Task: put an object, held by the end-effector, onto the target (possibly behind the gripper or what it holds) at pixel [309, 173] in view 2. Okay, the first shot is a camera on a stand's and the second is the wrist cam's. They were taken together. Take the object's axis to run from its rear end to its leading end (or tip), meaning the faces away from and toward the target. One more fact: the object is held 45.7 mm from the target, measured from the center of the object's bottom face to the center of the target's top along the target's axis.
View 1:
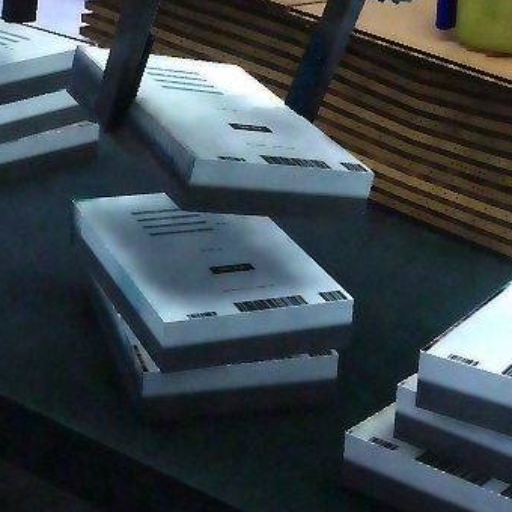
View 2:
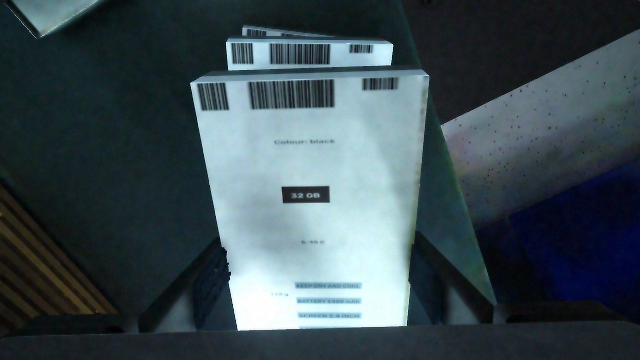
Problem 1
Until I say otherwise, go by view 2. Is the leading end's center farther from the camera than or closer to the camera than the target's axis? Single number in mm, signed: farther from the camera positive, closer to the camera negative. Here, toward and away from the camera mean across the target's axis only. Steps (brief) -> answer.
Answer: View 2: leading end at [319, 221], target at [309, 173]
View 1: leading end at [207, 153], target at [205, 246]
Let g be the gap along the axis, d the offset away from view 2's camera, and s the offset to the right in view 2
s ≈ -0.9 mm
In view 2 it looks 24.9 mm out along the axis: 0.48 g + 0.88 d = 24.9
In view 1 it looks 43.6 mm out along the axis: 0.93 g + 0.32 d - 0.2 s = 43.6
Solving: g = 45.5 mm, d = 3.5 mm
Answer: 3.5
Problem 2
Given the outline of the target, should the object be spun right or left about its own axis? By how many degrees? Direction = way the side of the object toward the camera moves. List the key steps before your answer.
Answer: Across its leading end, its midline runs from [235, 221] to [405, 220]
Matched to the target, that would run from [234, 216] to [404, 225]
So it's rolled about 4° left
Answer: right, 4 deg
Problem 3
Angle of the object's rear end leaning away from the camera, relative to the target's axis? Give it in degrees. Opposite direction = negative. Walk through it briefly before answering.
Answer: Leading end at [319, 221]
20 mm back along its center line: [316, 244]
If it were straight, that would be at [324, 245]
The difference has a component of 2.7 px closer to the camera
At about 1.67 px/mm, that's 2.7 / 1.67 = 1.6 mm
Its rear end leans asin(1.6 / 20) = 5° that way, so its leading end points farther from the camera
Answer: -5
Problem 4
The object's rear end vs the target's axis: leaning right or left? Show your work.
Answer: Leading end at [319, 221]
20 mm back along its center line: [316, 244]
If it were straight, that would be at [324, 245]
The difference has a component of 7.3 px left
At about 2.14 px/mm, that's 7.3 / 2.14 = 3.4 mm
Its rear end leans asin(3.4 / 20) = 10° that way, so its leading end points right
Answer: left
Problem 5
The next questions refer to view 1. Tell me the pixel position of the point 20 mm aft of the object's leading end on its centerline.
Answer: [217, 114]
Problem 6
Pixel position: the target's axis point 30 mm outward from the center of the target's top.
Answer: [207, 187]
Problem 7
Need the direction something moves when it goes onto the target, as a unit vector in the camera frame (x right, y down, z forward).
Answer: [-0.10, 0.95, 0.28]
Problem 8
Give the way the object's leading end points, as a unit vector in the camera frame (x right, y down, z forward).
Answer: [-0.28, 0.93, 0.22]
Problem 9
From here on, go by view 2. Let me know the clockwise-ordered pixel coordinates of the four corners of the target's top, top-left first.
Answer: [224, 41], [394, 43], [367, 263], [245, 272]
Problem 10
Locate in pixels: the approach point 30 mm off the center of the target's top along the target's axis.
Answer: [315, 199]
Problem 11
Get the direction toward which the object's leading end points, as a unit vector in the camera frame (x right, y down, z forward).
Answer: [0.05, -0.44, 0.90]
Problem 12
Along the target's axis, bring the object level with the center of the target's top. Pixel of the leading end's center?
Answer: [309, 178]
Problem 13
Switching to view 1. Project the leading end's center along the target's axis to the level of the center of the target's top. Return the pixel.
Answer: [202, 243]
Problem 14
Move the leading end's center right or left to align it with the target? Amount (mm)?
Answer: right, 1.1 mm
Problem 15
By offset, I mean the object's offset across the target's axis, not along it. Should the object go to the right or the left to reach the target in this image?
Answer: The right
